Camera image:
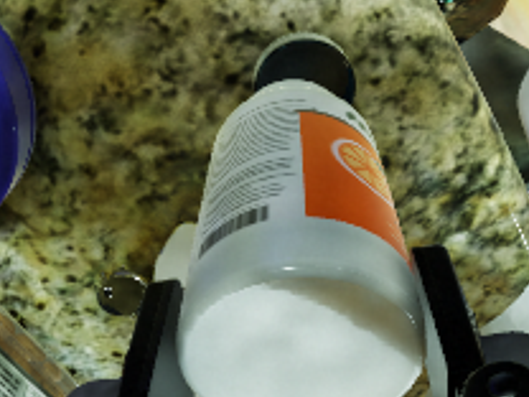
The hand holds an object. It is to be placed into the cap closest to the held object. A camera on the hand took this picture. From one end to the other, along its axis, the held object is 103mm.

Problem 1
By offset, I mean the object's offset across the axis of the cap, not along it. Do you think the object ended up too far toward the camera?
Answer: No
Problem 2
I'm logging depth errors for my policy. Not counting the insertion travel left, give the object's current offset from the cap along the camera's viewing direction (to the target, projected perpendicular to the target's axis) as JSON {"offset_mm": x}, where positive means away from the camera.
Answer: {"offset_mm": 2.2}
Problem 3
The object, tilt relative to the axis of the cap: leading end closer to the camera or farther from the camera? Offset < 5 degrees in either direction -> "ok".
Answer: ok
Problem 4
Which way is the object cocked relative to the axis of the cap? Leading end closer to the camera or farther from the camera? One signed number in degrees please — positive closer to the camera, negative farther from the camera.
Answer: 2
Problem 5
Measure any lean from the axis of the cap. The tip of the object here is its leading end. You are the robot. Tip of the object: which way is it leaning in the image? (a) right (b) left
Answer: a
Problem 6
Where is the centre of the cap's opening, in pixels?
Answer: [305, 89]
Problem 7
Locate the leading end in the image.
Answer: [293, 130]
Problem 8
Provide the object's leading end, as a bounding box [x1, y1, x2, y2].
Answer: [239, 79, 347, 177]
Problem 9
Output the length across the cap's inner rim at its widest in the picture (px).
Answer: 97 px
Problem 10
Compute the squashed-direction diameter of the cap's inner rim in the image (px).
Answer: 90 px
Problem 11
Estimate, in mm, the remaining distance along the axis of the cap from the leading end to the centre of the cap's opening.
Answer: Hard to tell from this far: about 10 to 34 mm. A closer look would help.
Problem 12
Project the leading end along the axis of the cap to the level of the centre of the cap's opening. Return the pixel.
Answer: [286, 99]
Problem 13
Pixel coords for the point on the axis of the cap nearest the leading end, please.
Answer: [315, 118]
